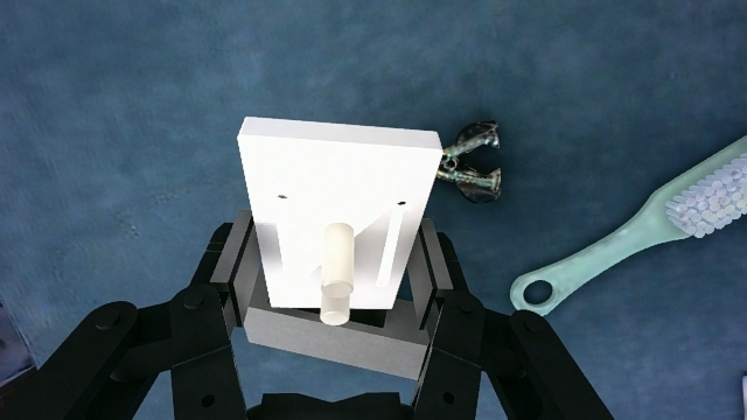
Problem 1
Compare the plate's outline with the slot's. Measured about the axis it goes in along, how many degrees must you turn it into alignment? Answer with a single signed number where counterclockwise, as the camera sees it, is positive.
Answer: -13.2 degrees
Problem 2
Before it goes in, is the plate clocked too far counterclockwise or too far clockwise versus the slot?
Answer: counterclockwise
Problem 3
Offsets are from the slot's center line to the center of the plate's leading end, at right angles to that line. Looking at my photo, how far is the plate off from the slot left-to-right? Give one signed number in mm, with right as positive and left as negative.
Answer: +2 mm
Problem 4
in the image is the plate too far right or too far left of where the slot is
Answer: too far right
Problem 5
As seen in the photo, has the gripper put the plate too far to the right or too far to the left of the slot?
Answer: It has put it too far to the right.
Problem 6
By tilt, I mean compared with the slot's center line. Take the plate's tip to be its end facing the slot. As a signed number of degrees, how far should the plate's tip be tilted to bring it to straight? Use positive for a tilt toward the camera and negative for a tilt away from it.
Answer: +4.8°
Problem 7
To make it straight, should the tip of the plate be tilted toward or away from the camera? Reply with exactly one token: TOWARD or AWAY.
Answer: TOWARD
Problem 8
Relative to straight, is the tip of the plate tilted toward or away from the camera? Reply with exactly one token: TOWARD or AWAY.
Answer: AWAY
